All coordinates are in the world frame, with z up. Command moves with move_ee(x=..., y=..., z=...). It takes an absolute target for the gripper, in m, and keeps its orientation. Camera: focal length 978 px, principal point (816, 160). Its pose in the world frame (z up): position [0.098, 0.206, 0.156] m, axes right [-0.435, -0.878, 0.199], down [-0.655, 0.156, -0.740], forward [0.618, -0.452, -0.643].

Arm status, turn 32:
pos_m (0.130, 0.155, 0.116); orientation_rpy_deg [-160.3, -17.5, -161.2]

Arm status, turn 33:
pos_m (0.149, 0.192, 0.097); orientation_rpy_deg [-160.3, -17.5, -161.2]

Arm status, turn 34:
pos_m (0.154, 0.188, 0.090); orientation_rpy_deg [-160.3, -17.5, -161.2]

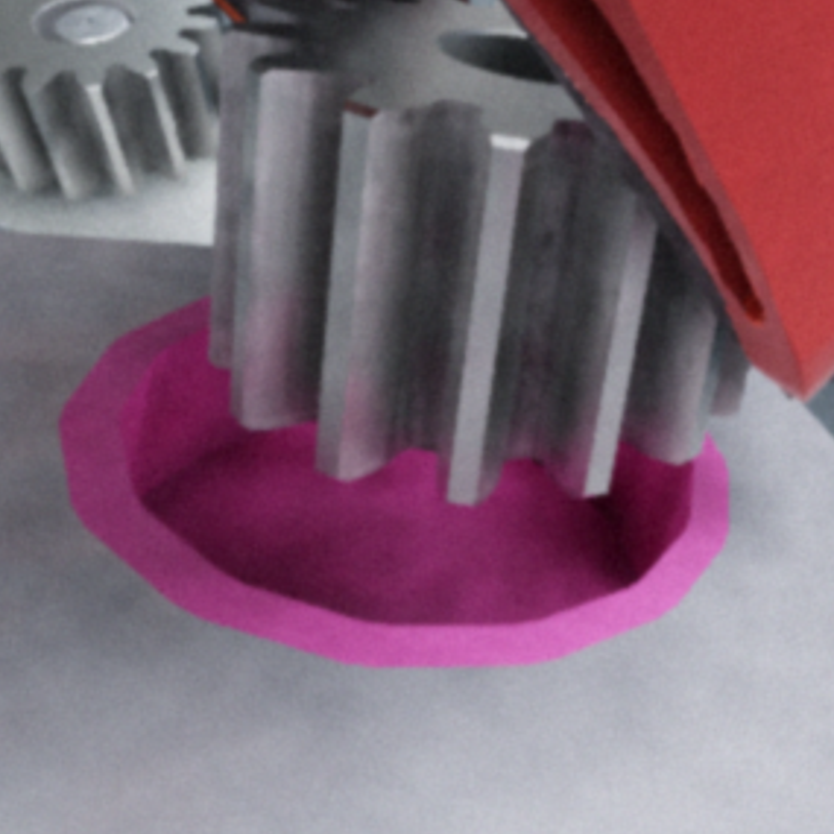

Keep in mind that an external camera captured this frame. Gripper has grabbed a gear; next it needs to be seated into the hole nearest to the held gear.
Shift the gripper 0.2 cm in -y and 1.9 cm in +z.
move_ee(x=0.154, y=0.186, z=0.109)

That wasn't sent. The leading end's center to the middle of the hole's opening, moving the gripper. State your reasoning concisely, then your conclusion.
Now at (0.154, 0.188, 0.090)
Move by (-0.002, 0.006, -0.006)
x: 0.154 - 0.002 = 0.152
y: 0.188 + 0.006 = 0.194
z: 0.090 - 0.006 = 0.084
Answer: move_ee(x=0.152, y=0.194, z=0.084)

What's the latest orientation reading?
[-160.3, -17.5, -161.2]
